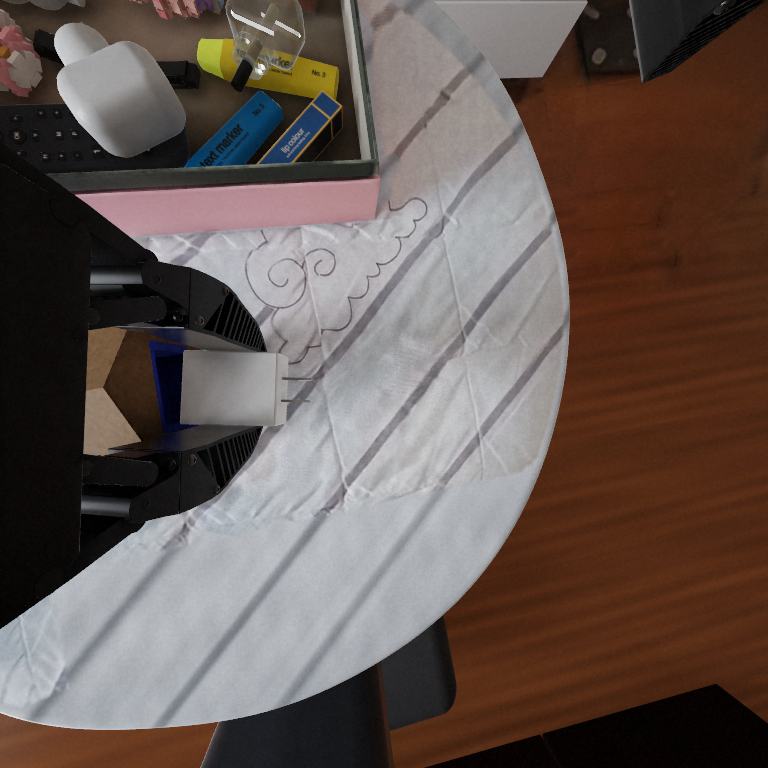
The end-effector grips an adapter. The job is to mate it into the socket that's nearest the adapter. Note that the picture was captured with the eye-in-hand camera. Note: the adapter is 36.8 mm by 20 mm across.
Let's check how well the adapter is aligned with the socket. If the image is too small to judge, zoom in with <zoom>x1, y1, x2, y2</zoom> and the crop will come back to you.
<zoom>60, 260, 330, 530</zoom>
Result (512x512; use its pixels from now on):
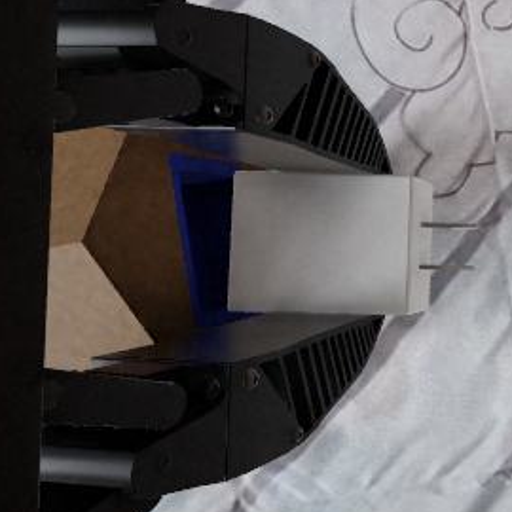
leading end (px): [250, 241]
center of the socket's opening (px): [219, 240]
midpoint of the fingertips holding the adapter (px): [348, 243]
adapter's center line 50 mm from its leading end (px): [432, 246]
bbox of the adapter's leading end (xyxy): [224, 169, 272, 311]
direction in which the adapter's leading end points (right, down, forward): [-1.00, -0.02, -0.02]
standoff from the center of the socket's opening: 8.8 mm
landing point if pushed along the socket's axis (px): [221, 247]
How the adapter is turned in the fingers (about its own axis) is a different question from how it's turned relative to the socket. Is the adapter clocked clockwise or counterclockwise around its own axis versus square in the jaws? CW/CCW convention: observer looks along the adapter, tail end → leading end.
clockwise
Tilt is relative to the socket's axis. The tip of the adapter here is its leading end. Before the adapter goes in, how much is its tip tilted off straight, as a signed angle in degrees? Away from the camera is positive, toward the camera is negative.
-6.3°
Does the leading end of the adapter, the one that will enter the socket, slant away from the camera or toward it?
toward
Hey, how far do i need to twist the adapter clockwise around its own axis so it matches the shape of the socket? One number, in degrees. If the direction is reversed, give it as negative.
-1.8
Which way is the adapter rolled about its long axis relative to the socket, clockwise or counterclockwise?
clockwise
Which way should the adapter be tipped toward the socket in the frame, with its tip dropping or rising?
dropping
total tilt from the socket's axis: 13.4°
